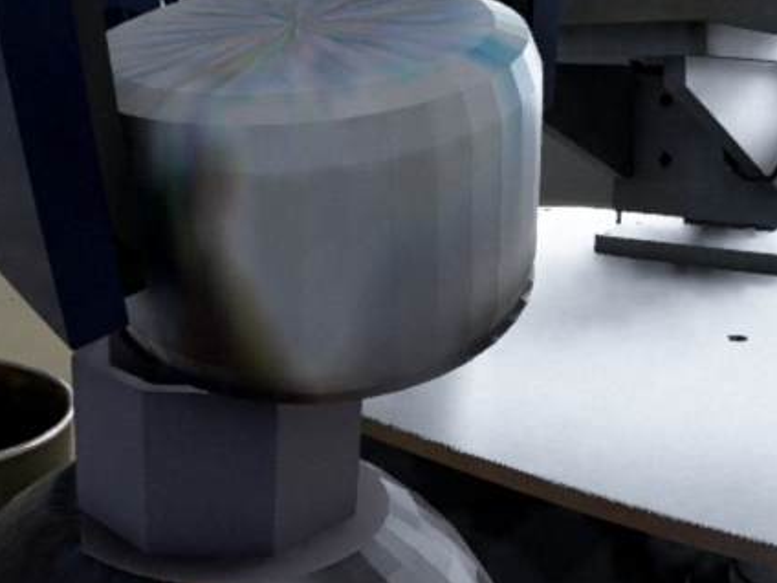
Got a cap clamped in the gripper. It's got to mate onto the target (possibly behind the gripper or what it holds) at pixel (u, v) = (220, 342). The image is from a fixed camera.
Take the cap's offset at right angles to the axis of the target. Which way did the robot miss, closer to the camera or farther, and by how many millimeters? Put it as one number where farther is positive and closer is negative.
-11 mm
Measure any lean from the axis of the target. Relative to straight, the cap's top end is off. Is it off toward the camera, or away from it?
toward
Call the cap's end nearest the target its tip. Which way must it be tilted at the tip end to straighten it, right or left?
left
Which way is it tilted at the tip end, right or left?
right
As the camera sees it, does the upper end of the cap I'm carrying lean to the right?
No
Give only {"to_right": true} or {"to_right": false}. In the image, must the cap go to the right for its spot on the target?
{"to_right": false}
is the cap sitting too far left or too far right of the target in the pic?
too far right
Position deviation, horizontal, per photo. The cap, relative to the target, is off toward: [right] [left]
Right
